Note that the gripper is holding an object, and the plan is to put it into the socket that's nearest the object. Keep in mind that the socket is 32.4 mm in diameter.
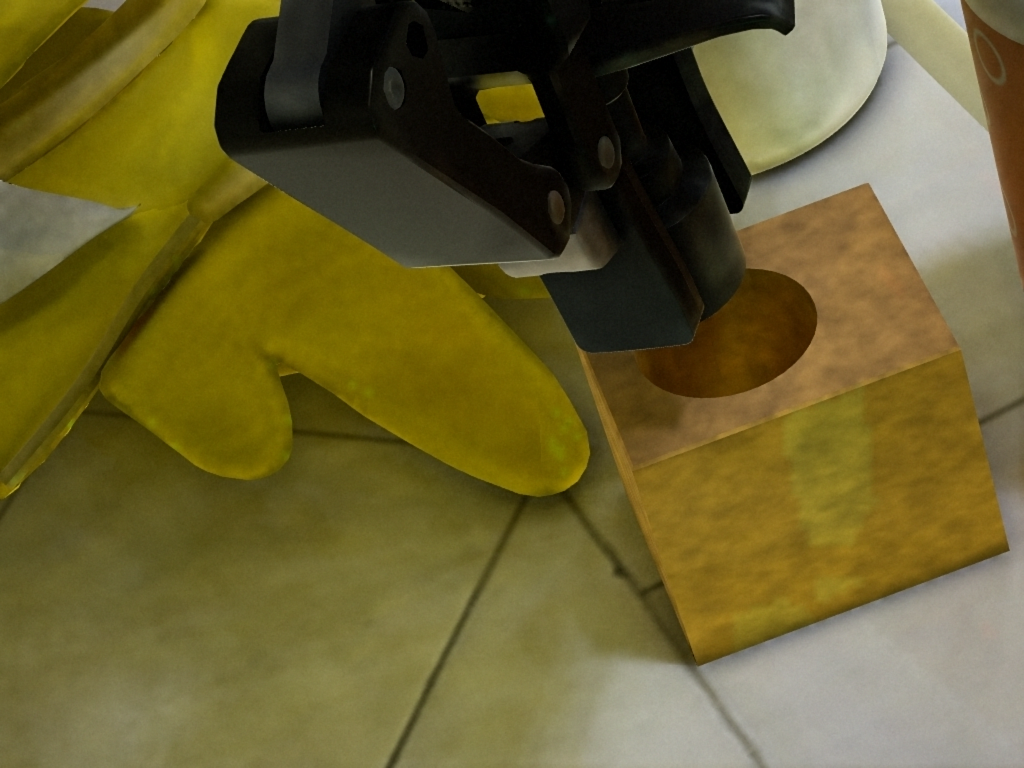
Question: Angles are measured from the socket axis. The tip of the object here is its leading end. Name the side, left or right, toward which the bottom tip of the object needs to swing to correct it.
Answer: left
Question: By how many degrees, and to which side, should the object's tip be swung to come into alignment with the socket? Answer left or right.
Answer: 4 degrees, left
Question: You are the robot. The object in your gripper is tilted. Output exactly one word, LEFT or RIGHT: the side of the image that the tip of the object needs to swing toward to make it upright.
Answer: LEFT
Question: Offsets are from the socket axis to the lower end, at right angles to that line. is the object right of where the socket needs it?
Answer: no
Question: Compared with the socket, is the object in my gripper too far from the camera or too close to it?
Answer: It's too close to the camera.
